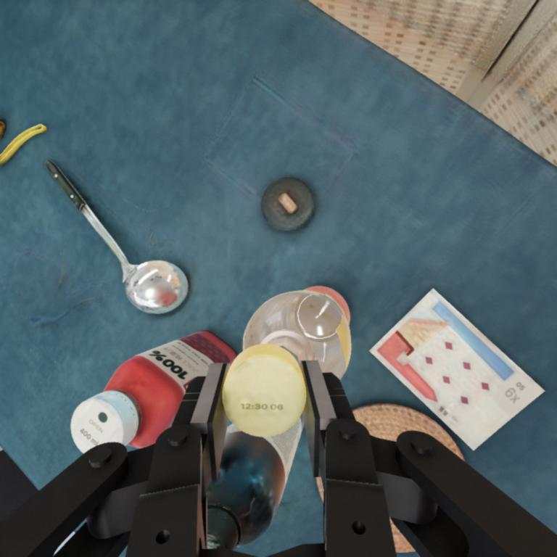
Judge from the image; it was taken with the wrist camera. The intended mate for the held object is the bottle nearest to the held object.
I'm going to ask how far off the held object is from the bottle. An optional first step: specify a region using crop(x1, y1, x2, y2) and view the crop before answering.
crop(180, 280, 330, 430)
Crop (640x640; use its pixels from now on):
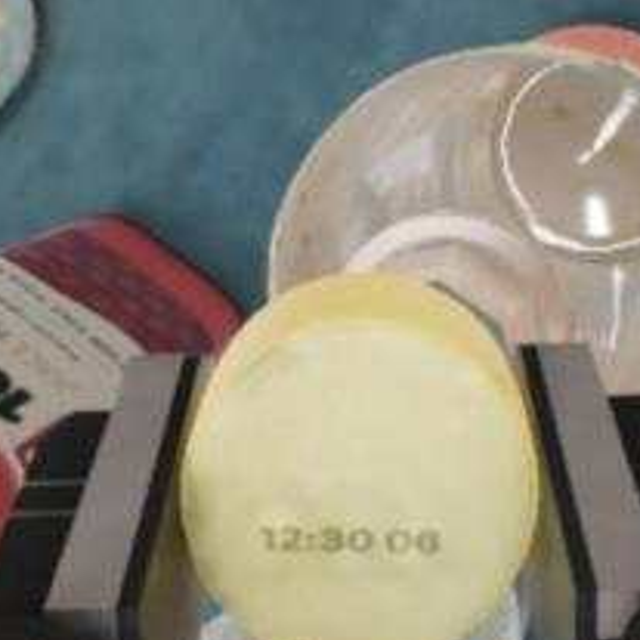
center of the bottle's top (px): (420, 376)
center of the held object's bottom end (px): (363, 427)
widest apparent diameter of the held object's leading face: 318 px
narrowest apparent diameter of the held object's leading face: 311 px
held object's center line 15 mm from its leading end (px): (361, 489)
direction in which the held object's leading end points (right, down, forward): [-0.03, -0.03, 1.00]
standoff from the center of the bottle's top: 24.2 mm
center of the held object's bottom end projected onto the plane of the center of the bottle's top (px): (417, 359)
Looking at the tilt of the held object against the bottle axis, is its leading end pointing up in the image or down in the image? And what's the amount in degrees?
up, 1°
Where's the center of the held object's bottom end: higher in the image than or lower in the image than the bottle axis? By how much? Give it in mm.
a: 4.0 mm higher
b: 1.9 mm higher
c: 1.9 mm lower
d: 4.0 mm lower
b
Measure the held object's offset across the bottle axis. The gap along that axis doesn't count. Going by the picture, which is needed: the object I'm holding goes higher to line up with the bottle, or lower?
lower
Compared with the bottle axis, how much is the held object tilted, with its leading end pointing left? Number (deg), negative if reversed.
+14
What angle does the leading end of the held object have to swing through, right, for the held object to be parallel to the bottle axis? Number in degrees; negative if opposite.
+14
